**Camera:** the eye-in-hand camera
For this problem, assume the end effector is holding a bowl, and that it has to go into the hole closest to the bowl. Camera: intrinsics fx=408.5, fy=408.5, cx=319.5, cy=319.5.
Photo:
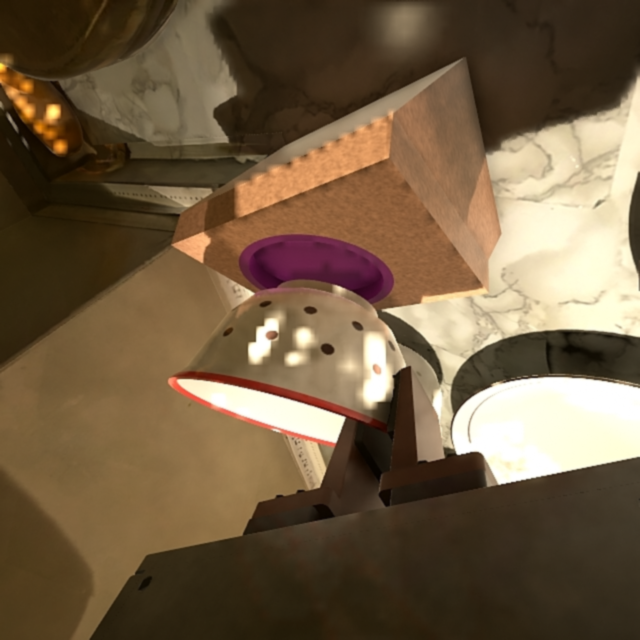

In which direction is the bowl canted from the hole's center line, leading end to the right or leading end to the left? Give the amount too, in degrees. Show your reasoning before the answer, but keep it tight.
Leading end at (325, 307)
50 mm back along its center line: (298, 401)
If it were straight, that would be at (311, 404)
The difference has a component of 13.8 px to the left
At about 2.14 px/mm, that's 13.8 / 2.14 = 6.4 mm
Its rear end leans asin(6.4 / 50) = 7° that way, so its leading end points to the right
Answer: 7 degrees right
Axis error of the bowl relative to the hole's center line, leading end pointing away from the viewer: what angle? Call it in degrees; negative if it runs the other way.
1
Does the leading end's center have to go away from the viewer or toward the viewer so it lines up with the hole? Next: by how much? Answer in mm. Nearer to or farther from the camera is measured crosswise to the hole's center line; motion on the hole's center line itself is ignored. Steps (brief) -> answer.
Leading end at (325, 307), hole at (315, 278)
Gap along the axis ≈ 22.4 mm
Pushed straight in, it lands at (331, 268)
Its miss has a component of 11.5 px toward the viewer
Scale that way ≈ 0.85 px/mm
Offset = 11.5 / 0.85 = 13.5 mm
Answer: 13.5 mm away
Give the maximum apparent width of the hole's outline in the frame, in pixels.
137
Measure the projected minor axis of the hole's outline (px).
62
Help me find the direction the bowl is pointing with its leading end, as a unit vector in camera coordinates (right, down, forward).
[0.26, -0.89, 0.37]
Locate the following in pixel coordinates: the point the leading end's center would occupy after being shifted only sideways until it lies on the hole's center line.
(310, 314)
